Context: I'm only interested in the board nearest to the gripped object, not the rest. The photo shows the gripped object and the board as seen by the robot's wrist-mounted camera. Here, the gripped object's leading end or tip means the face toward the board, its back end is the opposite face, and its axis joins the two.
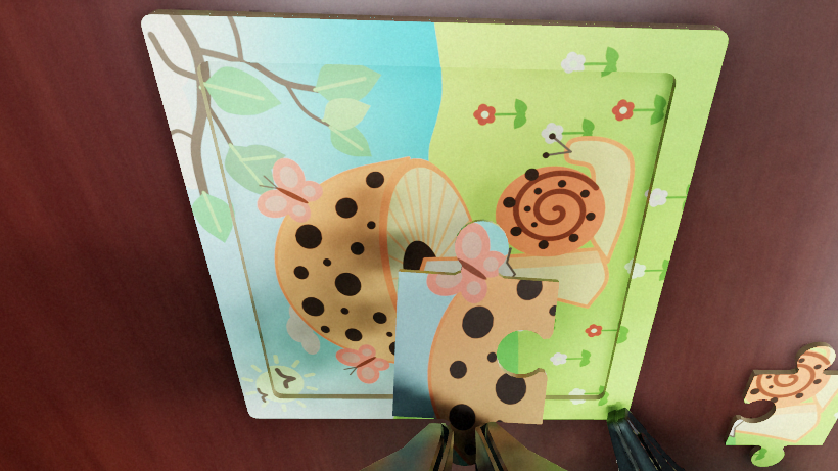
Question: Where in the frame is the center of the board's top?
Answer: x=440, y=260

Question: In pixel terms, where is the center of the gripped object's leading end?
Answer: x=473, y=347

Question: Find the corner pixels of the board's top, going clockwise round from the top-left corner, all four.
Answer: x=196, y=56, x=677, y=68, x=603, y=396, x=274, y=394

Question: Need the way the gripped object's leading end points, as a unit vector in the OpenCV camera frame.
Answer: [-0.03, -0.31, 0.95]

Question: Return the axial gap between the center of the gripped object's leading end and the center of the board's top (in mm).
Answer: 41

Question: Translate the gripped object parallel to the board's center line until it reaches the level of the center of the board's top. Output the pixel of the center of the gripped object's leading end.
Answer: x=470, y=259

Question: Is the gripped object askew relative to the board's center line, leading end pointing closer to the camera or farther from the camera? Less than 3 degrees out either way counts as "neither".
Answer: farther

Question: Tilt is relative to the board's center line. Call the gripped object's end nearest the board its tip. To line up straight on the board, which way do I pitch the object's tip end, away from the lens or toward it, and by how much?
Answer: Toward the lens, 20°
